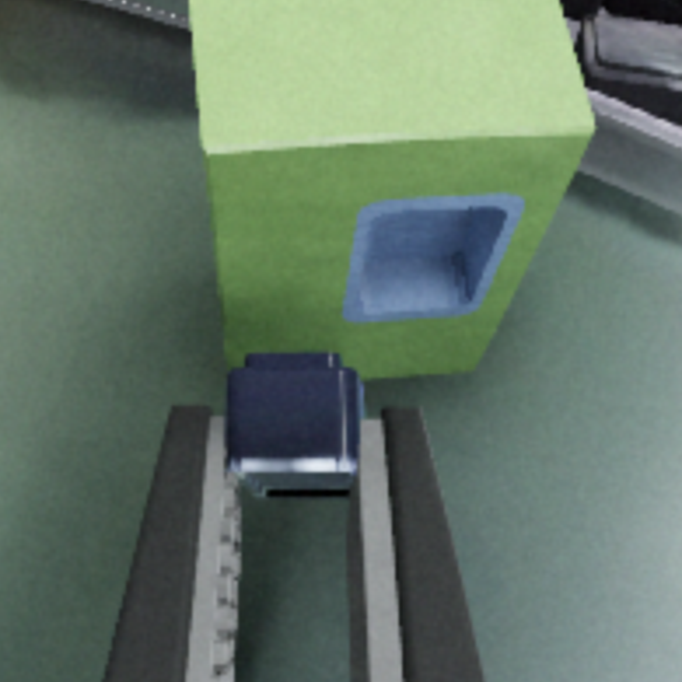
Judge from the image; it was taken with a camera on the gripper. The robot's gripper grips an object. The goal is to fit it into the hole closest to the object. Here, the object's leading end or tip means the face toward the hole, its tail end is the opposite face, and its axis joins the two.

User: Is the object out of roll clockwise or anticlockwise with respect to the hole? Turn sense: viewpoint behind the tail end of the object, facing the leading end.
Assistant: anticlockwise
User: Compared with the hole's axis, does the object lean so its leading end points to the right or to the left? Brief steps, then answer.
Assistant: Leading end at (301, 375)
10 mm back along its center line: (301, 459)
If it were straight, that would be at (310, 456)
The difference has a component of 10.0 px to the left
At about 8.59 px/mm, that's 10.0 / 8.59 = 1.2 mm
Its tail end leans asin(1.2 / 10) = 7° that way, so its leading end points to the right
Final answer: right
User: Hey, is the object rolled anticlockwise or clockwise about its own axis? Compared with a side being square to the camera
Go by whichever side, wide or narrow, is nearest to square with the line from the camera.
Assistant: anticlockwise
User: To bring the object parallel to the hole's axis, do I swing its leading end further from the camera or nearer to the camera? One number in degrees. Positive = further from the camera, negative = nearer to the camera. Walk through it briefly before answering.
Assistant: Leading end at (301, 375)
10 mm back along its center line: (301, 459)
If it were straight, that would be at (310, 456)
The difference has a component of 2.6 px further from the camera
At about 2.36 px/mm, that's 2.6 / 2.36 = 1.1 mm
Its tail end leans asin(1.1 / 10) = 6° that way, so its leading end points nearer to the camera
Final answer: 6
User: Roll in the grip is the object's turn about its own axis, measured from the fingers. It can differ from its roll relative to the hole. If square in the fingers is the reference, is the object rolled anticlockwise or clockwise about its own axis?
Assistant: anticlockwise
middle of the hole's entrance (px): (426, 264)
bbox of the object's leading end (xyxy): [242, 350, 351, 396]
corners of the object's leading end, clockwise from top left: (242, 351), (341, 350), (351, 395), (269, 396)
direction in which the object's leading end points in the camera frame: [0.02, -0.99, 0.11]
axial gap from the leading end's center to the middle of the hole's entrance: 13.2 mm
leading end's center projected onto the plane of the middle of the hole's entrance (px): (290, 275)
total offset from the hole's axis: 16.8 mm
